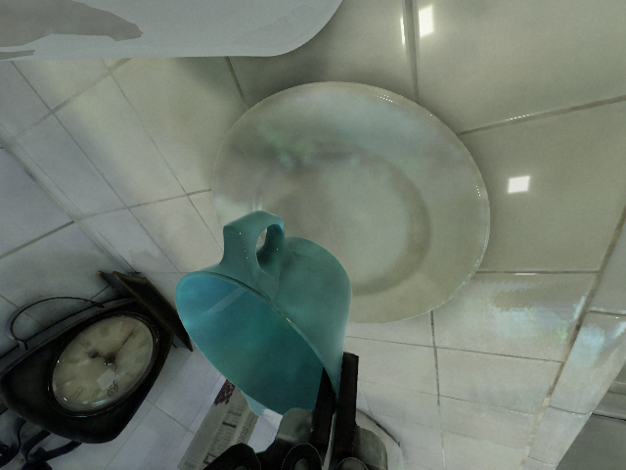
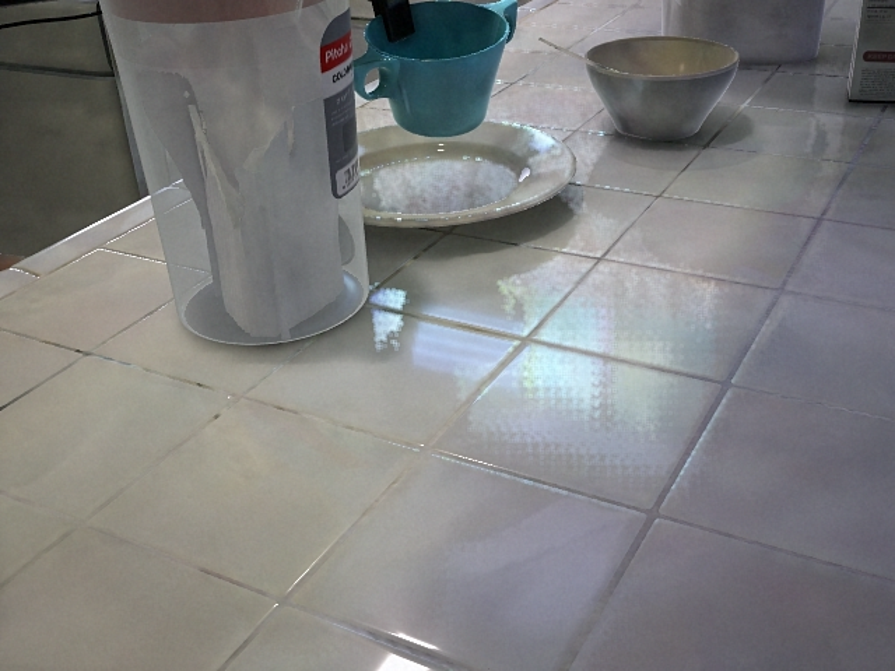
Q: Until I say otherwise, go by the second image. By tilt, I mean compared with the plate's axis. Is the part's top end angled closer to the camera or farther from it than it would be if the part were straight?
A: It's angled closer to the camera.

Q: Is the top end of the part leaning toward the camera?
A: Yes

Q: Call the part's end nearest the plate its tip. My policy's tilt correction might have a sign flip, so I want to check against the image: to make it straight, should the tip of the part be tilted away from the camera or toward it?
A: The tip should be tilted toward the camera.

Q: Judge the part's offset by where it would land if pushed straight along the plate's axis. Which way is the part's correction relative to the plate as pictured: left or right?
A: Left

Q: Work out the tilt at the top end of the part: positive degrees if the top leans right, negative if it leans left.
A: +2°

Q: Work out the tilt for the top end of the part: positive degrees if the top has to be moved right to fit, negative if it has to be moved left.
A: -2°

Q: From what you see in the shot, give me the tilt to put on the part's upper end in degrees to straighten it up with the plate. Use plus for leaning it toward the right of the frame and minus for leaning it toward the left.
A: -2°
